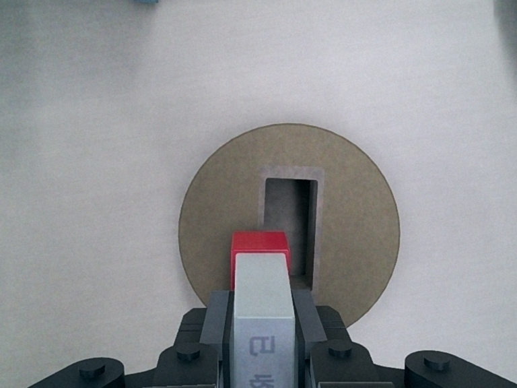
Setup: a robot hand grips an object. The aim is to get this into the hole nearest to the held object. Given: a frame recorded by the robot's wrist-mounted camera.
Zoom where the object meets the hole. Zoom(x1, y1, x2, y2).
zoom(120, 78, 430, 388)
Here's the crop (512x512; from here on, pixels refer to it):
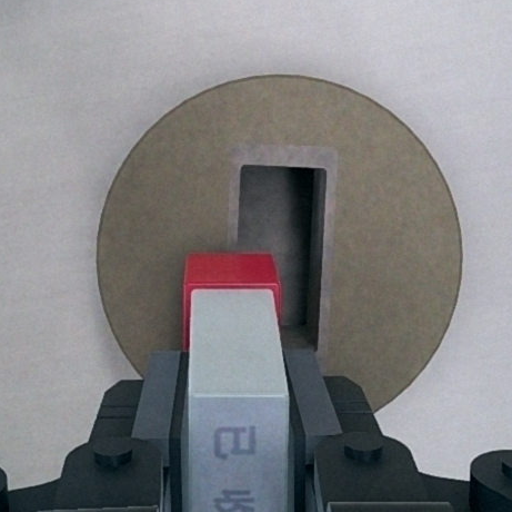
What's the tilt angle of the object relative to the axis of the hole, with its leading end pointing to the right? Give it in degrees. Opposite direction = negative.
-1
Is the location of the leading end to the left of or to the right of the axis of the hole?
left
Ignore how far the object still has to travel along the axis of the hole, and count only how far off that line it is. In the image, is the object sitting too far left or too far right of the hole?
Left
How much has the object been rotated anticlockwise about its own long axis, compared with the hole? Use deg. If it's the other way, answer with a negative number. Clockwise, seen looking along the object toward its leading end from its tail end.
2
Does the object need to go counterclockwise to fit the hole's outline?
No
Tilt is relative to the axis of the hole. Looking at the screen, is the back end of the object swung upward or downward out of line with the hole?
downward
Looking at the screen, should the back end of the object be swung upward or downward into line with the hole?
upward
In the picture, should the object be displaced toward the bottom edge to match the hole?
No
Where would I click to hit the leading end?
(229, 343)
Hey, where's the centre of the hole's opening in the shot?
(279, 259)
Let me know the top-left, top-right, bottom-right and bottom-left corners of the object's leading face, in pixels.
(186, 252), (273, 253), (270, 430), (187, 430)
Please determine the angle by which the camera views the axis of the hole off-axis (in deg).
7
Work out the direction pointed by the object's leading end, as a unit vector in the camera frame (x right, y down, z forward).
[-0.02, -0.18, 0.98]
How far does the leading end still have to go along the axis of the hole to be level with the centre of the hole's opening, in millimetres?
Can't tell exactly when looking along the axis: about 0 to 12 mm. A side view would settle it.
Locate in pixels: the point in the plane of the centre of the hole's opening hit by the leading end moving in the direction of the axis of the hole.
(229, 339)
